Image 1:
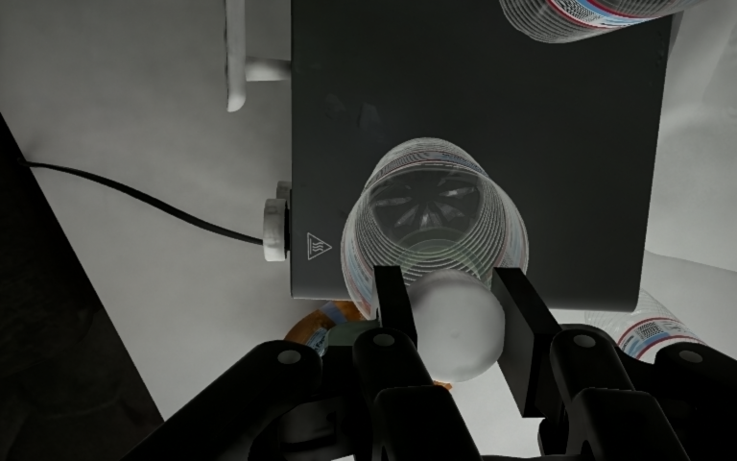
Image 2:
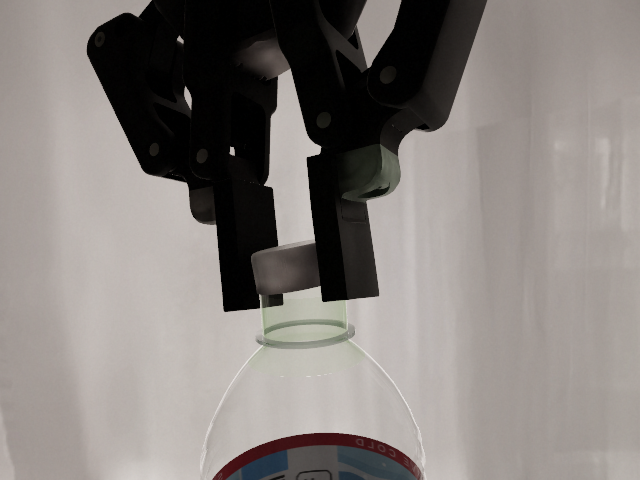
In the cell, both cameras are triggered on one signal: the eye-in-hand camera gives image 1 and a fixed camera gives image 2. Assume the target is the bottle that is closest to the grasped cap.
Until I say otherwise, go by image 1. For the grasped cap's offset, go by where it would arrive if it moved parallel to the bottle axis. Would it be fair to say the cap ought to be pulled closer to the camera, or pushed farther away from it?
pulled
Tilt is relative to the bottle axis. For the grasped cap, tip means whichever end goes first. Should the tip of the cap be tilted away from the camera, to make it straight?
No
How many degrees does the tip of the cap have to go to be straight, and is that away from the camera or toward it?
2°, toward the camera
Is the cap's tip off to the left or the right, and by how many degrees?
The left, 8°
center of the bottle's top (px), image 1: (437, 288)
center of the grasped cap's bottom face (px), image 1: (446, 319)
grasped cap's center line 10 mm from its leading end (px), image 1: (453, 332)
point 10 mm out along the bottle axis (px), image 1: (439, 300)
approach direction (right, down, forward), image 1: [0.07, -0.22, 0.97]
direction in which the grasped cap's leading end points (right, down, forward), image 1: [-0.06, -0.17, 0.98]
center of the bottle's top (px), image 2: (305, 329)
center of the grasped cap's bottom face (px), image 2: (303, 282)
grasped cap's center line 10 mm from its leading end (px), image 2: (296, 248)
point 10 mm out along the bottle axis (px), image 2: (303, 294)
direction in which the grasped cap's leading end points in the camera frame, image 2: [0.19, 0.98, 0.05]
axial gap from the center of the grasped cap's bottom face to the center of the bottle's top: 12.4 mm
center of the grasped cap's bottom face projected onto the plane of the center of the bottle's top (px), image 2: (306, 325)
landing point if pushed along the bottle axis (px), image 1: (444, 304)
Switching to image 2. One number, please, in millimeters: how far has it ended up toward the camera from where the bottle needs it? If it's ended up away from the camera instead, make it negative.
-4.8 mm
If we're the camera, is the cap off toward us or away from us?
away from us
